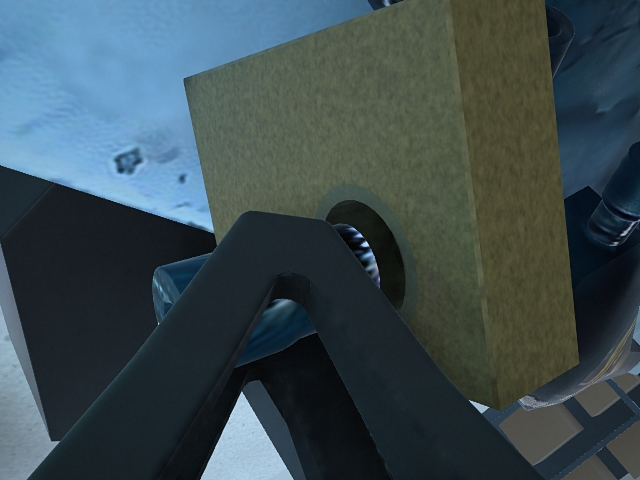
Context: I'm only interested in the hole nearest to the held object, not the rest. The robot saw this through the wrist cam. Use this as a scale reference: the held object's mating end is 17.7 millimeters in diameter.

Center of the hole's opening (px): [360, 263]
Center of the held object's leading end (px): [352, 268]
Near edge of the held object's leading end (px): [377, 260]
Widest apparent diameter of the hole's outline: 130 px
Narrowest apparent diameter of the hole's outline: 76 px
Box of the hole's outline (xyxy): [322, 200, 405, 325]
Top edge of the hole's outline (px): [339, 202]
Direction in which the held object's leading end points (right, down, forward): [0.84, -0.23, 0.49]
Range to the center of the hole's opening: 11.3 cm
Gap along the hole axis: 2.0 mm
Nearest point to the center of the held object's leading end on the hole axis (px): [351, 266]
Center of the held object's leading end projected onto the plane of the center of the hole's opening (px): [360, 265]

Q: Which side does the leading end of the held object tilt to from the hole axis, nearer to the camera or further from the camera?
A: Nearer

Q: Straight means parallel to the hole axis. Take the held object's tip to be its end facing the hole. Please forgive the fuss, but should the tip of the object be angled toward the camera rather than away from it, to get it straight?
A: No

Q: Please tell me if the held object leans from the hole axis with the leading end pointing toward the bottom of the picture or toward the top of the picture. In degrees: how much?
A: 1 degree down
